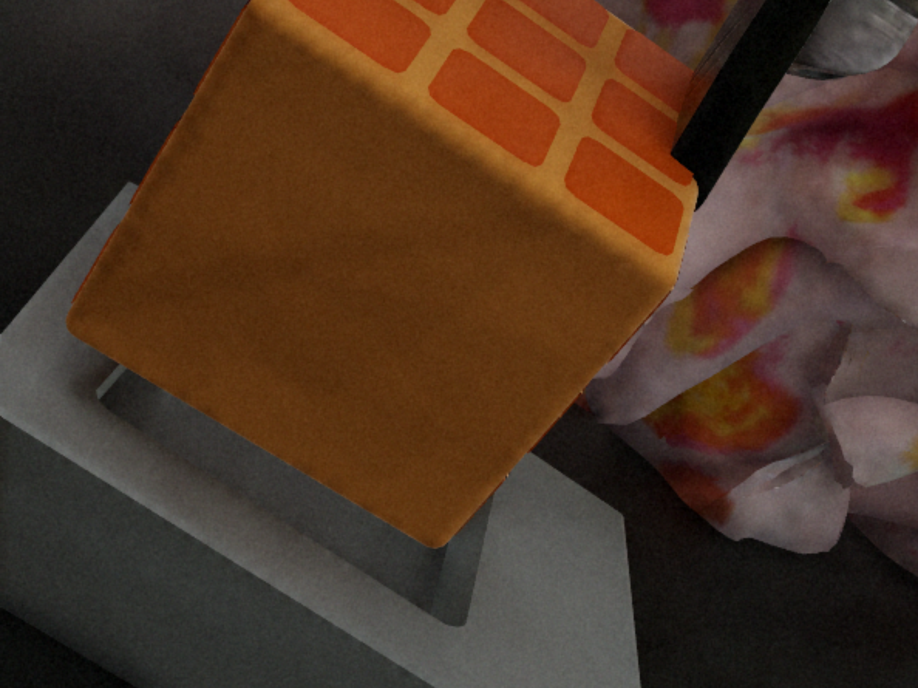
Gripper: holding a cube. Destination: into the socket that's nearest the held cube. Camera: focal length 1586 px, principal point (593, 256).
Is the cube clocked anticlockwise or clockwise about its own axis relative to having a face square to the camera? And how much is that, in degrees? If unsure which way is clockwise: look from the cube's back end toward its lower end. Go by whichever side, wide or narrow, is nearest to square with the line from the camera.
9.2° anticlockwise
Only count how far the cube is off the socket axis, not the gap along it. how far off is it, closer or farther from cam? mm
closer, 7.2 mm
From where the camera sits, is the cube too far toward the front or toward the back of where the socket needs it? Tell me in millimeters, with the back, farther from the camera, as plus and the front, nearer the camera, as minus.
-7.2 mm
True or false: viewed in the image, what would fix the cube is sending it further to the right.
True
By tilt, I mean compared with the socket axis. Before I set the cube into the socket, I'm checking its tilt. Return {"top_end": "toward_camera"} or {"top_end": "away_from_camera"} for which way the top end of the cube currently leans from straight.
{"top_end": "toward_camera"}
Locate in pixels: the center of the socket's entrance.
(324, 434)
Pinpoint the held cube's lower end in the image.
(318, 338)
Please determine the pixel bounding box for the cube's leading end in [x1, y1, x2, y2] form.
[59, 133, 516, 573]
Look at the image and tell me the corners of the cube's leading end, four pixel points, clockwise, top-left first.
(197, 133), (516, 338), (457, 573), (59, 337)
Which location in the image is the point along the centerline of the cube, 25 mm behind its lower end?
(412, 219)
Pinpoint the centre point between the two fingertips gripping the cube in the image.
(463, 105)
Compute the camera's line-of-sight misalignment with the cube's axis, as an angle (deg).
52.6
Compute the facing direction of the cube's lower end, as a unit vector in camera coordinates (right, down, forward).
[-0.58, 0.65, 0.48]
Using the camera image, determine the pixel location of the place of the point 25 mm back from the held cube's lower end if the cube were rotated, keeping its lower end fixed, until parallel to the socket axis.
(422, 203)
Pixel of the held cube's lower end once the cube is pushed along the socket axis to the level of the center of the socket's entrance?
(260, 413)
